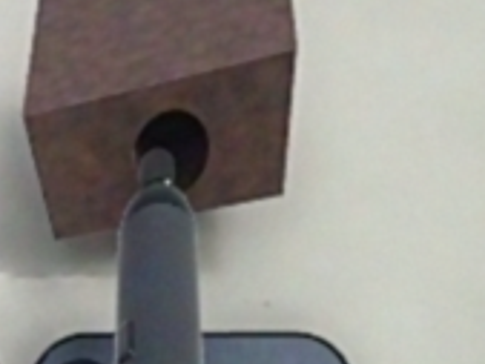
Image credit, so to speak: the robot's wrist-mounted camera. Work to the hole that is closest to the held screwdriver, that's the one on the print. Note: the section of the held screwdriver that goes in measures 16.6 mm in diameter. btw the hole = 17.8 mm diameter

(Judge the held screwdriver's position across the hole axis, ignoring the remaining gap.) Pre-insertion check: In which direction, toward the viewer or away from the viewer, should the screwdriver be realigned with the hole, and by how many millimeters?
Away from the viewer, 4.1 mm
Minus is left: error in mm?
-3.1 mm
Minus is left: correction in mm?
3.1 mm
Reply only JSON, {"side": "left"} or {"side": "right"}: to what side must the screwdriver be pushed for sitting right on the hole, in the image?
{"side": "right"}
